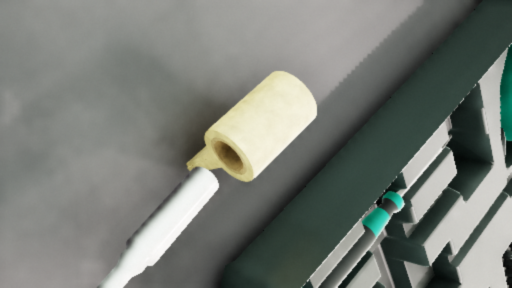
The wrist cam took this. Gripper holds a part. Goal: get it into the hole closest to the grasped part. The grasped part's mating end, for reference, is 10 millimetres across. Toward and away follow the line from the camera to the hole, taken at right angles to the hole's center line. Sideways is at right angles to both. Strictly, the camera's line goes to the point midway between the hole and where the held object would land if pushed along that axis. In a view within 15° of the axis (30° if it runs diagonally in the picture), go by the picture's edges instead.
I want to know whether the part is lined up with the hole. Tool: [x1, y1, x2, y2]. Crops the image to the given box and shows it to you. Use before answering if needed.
[110, 108, 290, 288]
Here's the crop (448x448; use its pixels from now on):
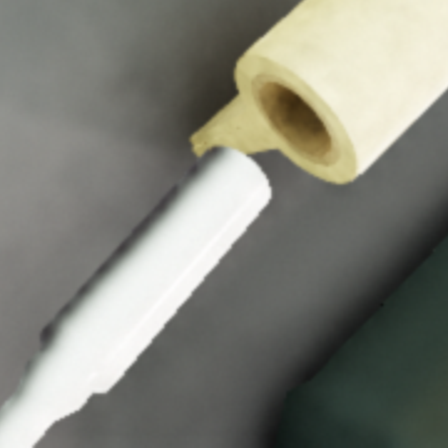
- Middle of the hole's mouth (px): (295, 120)
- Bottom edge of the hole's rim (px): (329, 156)
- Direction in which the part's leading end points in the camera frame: [0.50, -0.60, 0.62]
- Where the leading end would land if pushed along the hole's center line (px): (289, 126)
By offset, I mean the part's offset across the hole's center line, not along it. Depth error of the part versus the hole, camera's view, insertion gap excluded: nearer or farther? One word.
farther
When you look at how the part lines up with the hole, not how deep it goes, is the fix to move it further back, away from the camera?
No
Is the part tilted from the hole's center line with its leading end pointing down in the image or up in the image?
Up
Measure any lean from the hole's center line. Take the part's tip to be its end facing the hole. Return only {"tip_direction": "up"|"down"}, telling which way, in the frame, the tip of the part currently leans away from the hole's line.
{"tip_direction": "up"}
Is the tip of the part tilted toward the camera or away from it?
away
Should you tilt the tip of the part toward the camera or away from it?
toward
